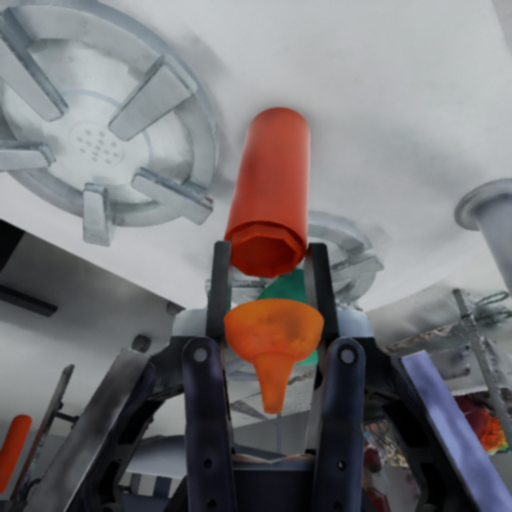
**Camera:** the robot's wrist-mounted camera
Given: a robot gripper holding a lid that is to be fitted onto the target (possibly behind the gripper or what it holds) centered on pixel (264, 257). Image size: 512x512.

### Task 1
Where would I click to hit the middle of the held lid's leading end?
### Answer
(272, 324)
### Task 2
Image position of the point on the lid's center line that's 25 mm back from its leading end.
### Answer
(276, 397)
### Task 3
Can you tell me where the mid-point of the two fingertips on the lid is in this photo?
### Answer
(269, 252)
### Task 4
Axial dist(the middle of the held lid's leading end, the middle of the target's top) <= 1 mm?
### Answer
no
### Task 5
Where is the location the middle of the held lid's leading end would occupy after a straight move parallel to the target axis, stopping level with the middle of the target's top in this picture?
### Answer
(273, 260)
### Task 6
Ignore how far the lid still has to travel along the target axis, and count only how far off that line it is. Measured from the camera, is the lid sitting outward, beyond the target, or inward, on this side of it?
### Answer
Outward
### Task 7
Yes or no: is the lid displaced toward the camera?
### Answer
No
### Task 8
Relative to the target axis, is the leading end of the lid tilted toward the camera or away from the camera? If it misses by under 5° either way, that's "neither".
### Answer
neither
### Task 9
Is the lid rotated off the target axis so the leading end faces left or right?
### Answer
left
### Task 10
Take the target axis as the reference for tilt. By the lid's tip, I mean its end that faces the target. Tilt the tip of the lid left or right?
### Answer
Right
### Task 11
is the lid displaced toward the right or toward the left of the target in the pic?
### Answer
toward the right
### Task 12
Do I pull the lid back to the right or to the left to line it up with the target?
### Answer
left
